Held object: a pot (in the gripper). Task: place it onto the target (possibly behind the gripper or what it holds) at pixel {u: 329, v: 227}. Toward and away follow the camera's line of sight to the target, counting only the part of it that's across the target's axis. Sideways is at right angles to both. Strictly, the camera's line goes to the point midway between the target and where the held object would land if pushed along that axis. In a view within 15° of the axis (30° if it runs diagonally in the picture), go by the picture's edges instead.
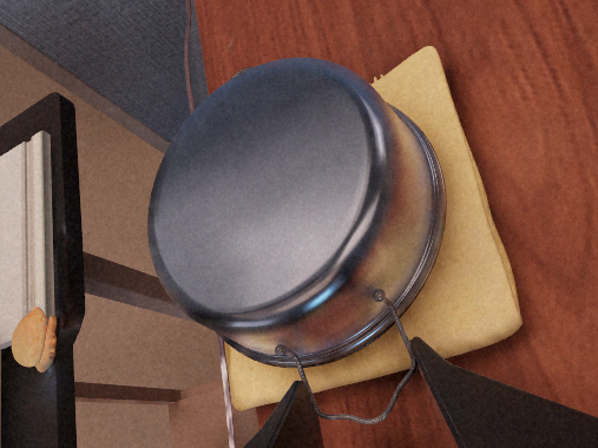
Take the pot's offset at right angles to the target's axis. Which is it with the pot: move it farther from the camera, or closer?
Move it closer to the camera, 6.1 mm.
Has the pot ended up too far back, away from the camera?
Yes
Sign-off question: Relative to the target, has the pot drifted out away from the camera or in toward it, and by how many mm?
Out away from the camera, 6.1 mm
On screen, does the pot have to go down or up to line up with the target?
Up
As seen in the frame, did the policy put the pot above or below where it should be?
Below
